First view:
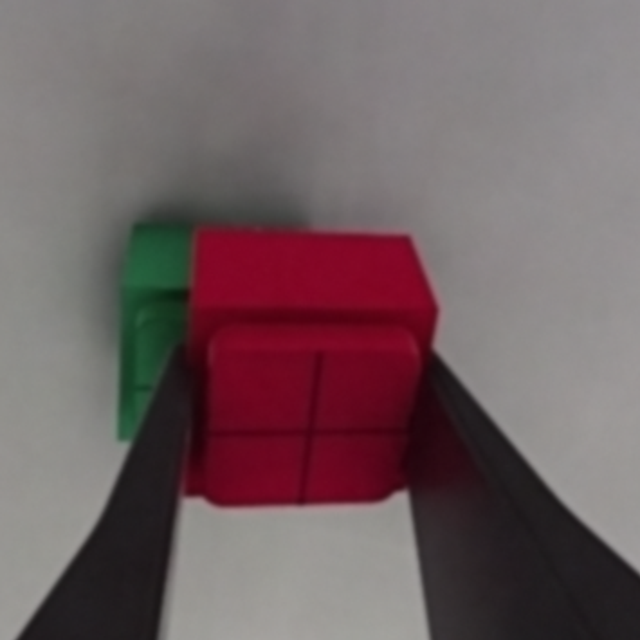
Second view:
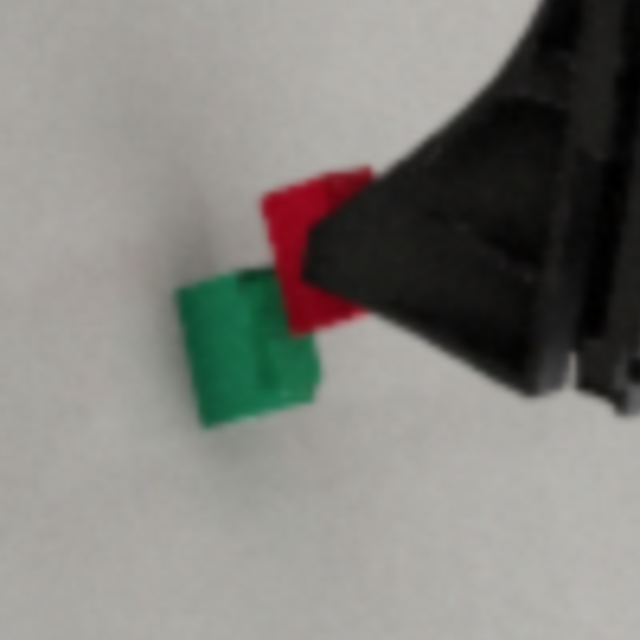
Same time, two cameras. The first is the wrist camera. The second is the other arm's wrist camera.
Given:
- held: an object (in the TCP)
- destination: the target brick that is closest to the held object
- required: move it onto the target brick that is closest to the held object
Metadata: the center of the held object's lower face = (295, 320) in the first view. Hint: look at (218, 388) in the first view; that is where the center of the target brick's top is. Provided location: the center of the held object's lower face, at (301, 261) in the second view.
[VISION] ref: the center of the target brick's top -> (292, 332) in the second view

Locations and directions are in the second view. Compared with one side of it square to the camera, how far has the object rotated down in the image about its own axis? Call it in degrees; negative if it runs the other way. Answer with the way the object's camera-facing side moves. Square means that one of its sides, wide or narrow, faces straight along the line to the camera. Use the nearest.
-3
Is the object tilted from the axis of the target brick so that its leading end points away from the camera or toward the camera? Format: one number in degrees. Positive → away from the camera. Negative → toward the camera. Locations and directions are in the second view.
0
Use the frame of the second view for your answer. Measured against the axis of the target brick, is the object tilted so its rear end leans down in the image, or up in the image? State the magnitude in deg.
Up, 1 degree
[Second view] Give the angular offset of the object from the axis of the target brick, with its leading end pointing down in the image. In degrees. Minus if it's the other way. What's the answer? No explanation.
1
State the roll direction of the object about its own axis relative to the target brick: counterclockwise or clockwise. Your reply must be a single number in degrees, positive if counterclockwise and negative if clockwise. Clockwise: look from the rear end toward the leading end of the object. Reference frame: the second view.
1
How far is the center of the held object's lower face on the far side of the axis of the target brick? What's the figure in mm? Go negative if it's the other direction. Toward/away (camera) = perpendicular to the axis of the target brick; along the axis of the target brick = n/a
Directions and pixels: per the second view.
11.3
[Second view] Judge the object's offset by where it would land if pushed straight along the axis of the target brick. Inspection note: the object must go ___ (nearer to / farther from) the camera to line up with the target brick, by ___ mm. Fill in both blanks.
Nearer to, 11.3 mm
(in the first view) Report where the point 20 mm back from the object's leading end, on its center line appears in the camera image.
(307, 411)
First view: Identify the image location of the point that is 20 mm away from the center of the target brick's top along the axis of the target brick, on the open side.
(218, 488)
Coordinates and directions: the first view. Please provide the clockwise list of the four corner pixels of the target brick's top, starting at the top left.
(135, 318), (311, 322), (292, 451), (129, 452)
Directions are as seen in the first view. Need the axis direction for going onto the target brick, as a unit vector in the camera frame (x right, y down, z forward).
[-0.16, -0.42, 0.89]
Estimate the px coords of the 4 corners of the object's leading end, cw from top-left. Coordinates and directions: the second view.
(258, 197), (310, 188), (343, 324), (291, 337)
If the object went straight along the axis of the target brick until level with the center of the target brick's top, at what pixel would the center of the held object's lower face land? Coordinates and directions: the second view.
(296, 263)
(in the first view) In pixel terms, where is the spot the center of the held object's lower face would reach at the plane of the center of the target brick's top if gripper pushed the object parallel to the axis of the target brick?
(295, 314)
